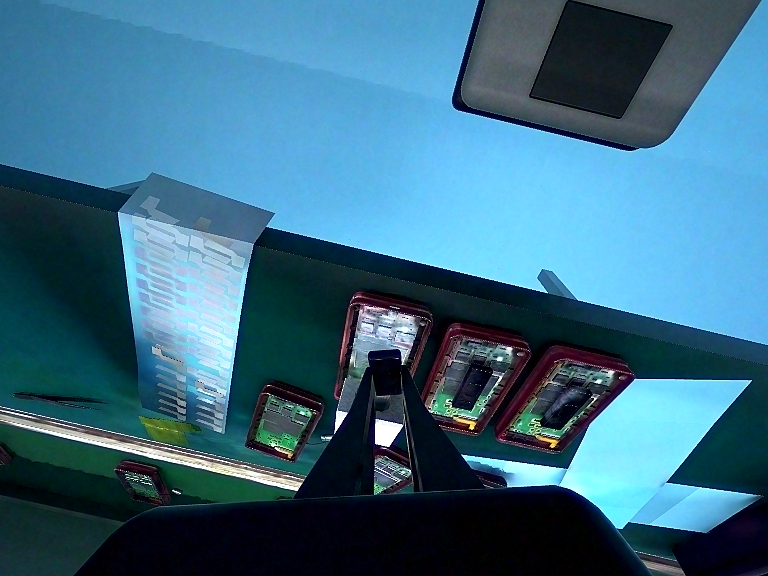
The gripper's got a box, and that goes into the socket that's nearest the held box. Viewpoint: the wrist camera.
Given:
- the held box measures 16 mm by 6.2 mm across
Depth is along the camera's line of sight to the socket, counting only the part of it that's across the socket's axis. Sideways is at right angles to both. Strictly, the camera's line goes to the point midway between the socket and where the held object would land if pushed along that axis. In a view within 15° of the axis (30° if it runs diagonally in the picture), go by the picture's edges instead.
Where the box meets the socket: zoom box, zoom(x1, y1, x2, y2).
zoom(340, 320, 450, 430)
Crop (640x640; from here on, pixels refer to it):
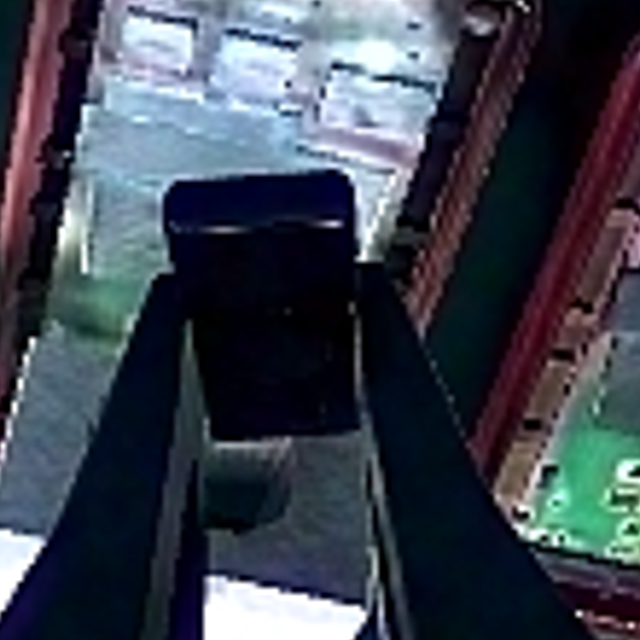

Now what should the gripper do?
Tilt the box's rear end 11.6 degrees right and 4.7 degrees to the far side, pivoting on its leading end. Turn it 11.6 degrees clockwise, as seen from its rear end. Move the box 7.4 mm left and 7.6 mm to the near side. Then guide it straight in.

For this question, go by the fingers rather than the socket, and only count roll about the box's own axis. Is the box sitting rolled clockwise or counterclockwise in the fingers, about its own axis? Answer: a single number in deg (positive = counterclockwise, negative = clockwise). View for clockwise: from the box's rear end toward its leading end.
0.6
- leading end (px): [285, 417]
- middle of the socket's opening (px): [188, 463]
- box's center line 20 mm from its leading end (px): [274, 333]
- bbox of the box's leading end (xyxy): [206, 385, 365, 449]
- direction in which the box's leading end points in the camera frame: [0.06, 0.67, 0.74]
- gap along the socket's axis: 2.0 mm
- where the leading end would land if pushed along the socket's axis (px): [281, 424]
